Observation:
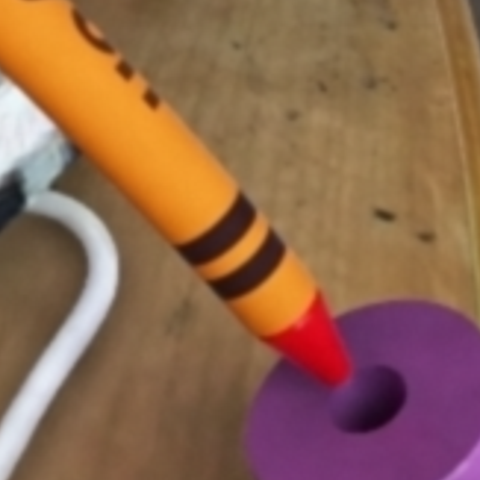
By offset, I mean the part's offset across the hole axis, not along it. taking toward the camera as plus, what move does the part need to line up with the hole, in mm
+2.3 mm
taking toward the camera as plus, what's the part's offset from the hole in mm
-2.3 mm
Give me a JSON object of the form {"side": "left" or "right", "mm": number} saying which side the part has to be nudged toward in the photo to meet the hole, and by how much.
{"side": "right", "mm": 1.4}
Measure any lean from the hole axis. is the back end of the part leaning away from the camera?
yes
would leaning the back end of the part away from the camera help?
no
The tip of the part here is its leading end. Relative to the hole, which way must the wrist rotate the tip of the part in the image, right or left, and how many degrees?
Left, 8 degrees
